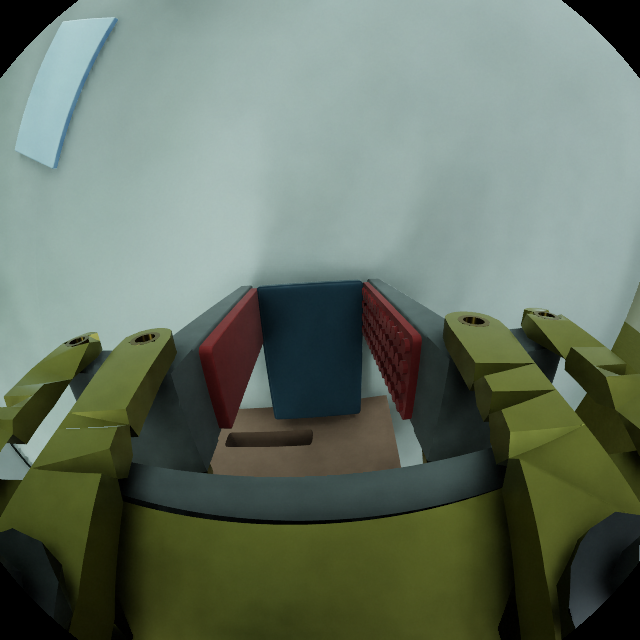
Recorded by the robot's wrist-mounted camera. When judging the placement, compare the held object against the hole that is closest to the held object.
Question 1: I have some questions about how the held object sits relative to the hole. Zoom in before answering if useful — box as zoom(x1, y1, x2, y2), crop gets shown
zoom(110, 130, 470, 490)
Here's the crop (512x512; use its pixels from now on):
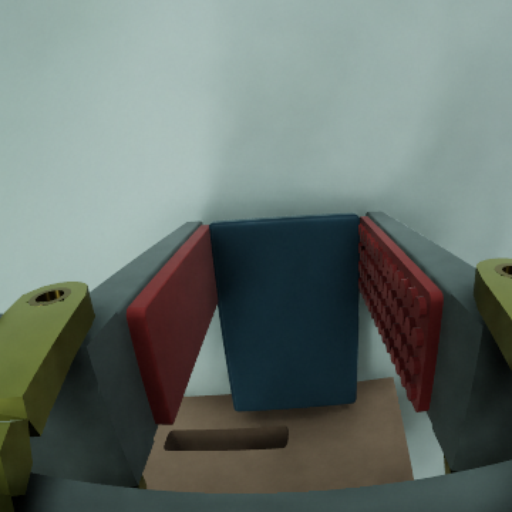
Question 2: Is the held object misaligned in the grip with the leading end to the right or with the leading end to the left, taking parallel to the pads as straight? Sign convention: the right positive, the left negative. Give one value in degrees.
0
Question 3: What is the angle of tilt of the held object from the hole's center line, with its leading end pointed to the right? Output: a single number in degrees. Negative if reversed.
-10
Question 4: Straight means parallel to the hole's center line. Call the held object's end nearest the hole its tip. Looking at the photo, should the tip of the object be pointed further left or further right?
It should be pointed further right.
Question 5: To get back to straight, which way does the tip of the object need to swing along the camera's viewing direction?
Away from the camera
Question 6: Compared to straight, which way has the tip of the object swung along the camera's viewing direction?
Toward the camera
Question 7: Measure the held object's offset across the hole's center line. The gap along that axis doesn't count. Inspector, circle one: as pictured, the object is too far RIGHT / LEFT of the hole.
Right
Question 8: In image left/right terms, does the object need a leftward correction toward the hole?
Yes
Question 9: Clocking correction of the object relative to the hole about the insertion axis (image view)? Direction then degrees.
CW 7 deg
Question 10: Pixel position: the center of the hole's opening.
(223, 439)
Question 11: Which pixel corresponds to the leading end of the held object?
(295, 405)
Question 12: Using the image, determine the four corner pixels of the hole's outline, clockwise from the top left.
(169, 430), (289, 425), (287, 447), (162, 450)
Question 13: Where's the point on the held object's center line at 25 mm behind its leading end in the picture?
(291, 340)
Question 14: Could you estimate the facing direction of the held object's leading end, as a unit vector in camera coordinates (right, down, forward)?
[0.05, 0.94, 0.34]
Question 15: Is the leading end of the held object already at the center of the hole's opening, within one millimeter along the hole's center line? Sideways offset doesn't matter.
No
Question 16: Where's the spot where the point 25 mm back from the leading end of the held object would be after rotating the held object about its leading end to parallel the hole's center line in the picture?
(279, 347)
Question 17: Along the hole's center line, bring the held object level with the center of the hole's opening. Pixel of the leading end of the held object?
(298, 418)
